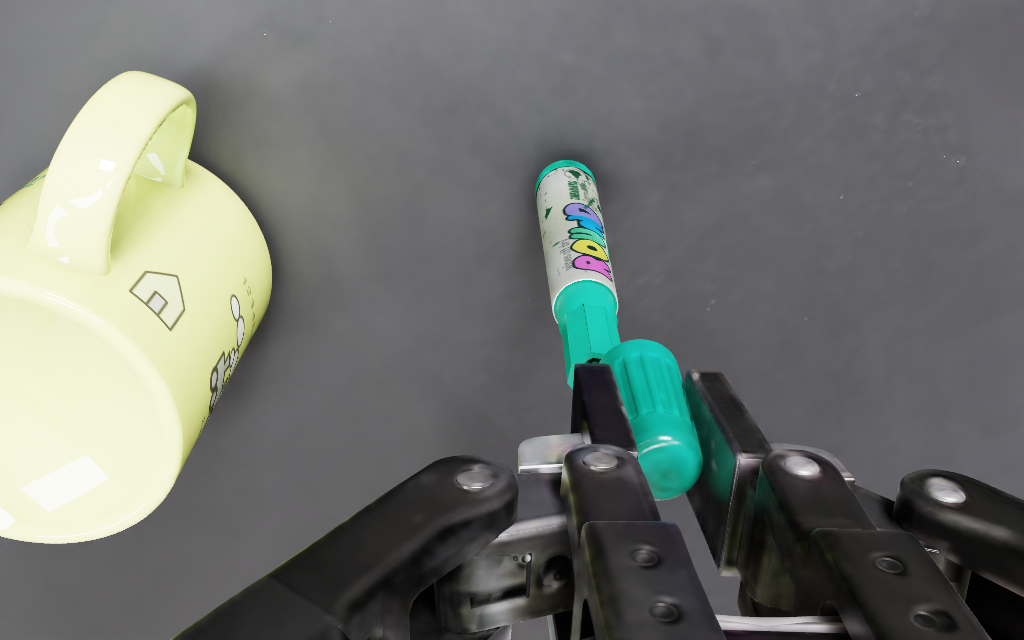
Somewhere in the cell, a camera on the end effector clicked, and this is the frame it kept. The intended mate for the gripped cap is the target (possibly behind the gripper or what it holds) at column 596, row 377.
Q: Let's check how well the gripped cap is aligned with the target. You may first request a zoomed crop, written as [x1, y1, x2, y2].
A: [540, 290, 810, 560]
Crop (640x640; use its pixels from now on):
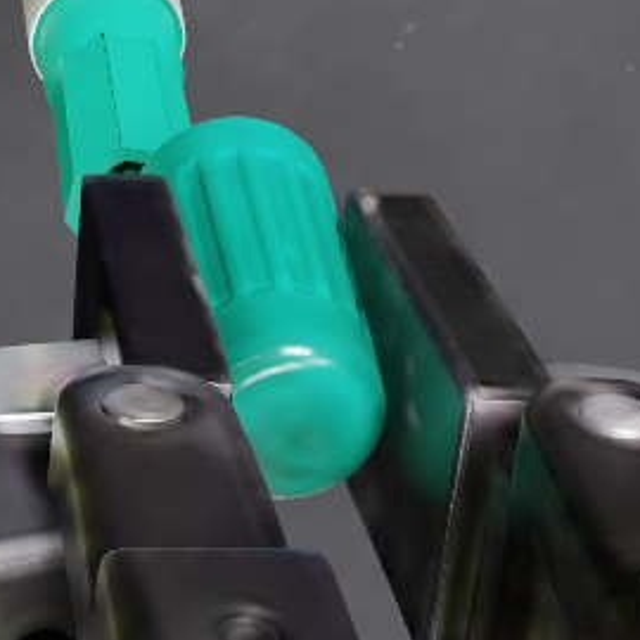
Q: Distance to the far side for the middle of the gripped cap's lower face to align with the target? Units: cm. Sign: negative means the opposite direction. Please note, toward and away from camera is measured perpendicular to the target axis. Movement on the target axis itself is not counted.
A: 0.35
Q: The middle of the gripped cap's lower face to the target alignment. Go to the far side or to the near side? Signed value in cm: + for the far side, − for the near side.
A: 0.35
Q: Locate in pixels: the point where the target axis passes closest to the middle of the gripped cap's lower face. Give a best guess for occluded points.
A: (142, 253)
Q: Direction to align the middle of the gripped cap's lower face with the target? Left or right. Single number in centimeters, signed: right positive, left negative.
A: -0.82
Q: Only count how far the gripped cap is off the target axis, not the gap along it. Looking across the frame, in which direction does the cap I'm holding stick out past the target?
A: To the right.
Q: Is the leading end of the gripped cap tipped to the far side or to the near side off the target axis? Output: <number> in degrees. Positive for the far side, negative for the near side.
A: 3
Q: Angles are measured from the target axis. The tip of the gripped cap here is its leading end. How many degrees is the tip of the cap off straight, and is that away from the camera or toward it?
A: 3°, away from the camera
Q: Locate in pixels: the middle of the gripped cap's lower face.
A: (227, 202)
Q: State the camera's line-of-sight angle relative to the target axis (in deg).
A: 34
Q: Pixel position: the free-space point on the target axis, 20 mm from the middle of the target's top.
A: (156, 339)
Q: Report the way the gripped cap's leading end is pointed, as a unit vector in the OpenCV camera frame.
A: [0.00, -0.45, 0.89]
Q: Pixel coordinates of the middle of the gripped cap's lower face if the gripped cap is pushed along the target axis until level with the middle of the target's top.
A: (217, 157)
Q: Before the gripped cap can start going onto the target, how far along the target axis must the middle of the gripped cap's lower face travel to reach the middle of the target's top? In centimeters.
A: 0.75 cm
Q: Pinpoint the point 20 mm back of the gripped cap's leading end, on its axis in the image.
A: (262, 333)
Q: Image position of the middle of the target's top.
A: (134, 206)
